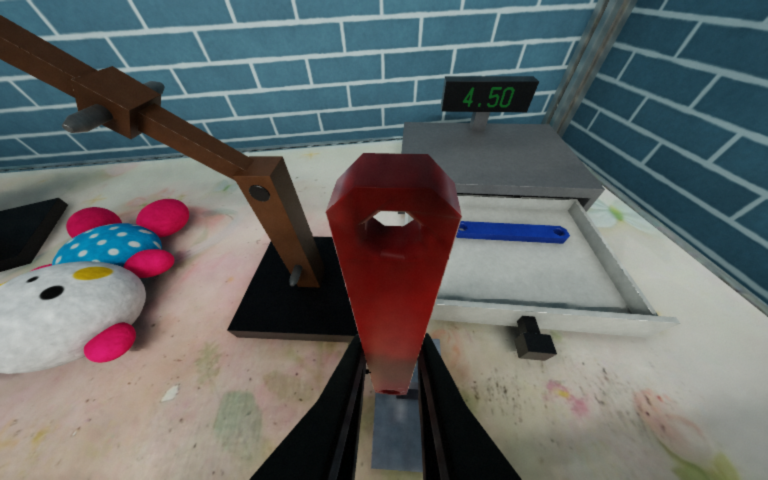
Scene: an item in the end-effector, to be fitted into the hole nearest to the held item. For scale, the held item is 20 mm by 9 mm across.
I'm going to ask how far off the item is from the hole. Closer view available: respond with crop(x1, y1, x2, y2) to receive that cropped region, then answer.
crop(340, 310, 470, 440)
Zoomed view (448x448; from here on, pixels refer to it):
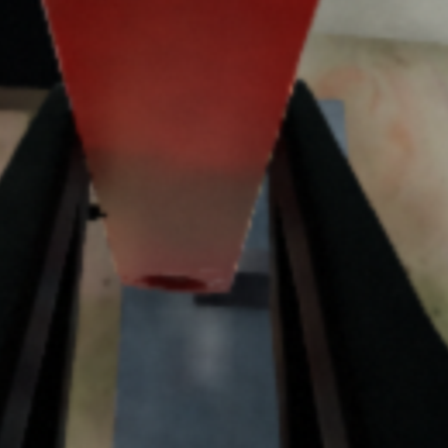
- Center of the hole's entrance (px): [247, 278]
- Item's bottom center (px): [175, 263]
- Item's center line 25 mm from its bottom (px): [175, 234]
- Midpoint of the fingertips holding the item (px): [175, 116]
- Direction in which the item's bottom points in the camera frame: [0.02, 0.67, 0.75]
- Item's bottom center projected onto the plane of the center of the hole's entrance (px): [175, 272]
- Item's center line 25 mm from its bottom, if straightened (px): [174, 235]
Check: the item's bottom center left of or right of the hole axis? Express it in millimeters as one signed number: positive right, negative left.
-14.1
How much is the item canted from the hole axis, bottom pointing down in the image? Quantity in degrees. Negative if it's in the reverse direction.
0
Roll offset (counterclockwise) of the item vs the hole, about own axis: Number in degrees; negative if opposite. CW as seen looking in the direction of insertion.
-1
